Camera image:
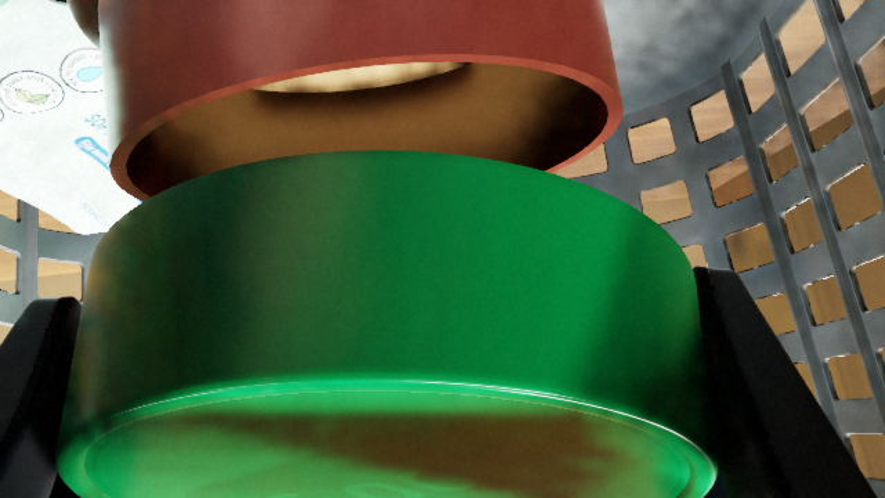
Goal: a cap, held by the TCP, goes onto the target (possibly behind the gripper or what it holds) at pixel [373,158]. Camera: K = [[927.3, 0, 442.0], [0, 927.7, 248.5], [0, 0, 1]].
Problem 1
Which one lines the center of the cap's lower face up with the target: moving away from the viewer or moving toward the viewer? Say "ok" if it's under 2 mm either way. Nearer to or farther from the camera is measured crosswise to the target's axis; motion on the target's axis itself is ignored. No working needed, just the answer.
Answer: ok

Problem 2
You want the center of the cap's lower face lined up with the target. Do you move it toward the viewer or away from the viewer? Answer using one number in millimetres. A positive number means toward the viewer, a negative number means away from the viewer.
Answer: 1

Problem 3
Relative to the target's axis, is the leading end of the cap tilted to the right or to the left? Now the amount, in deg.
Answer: 8° right

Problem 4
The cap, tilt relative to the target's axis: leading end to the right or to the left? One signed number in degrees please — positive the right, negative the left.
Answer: 8

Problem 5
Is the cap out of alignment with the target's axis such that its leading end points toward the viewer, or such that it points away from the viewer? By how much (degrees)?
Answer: 18° away

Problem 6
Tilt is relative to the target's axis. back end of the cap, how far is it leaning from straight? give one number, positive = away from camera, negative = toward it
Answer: -18°

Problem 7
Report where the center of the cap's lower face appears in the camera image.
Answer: (396, 317)

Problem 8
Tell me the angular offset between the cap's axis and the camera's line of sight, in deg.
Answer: 65

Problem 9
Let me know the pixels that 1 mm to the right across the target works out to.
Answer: 8.5

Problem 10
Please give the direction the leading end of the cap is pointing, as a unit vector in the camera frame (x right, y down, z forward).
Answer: [0.00, -0.87, 0.49]

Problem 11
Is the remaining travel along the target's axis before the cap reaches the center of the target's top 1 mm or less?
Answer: no

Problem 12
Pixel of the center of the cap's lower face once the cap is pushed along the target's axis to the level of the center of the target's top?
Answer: (375, 159)

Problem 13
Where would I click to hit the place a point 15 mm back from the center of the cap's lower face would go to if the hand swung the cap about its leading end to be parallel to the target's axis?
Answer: (413, 449)
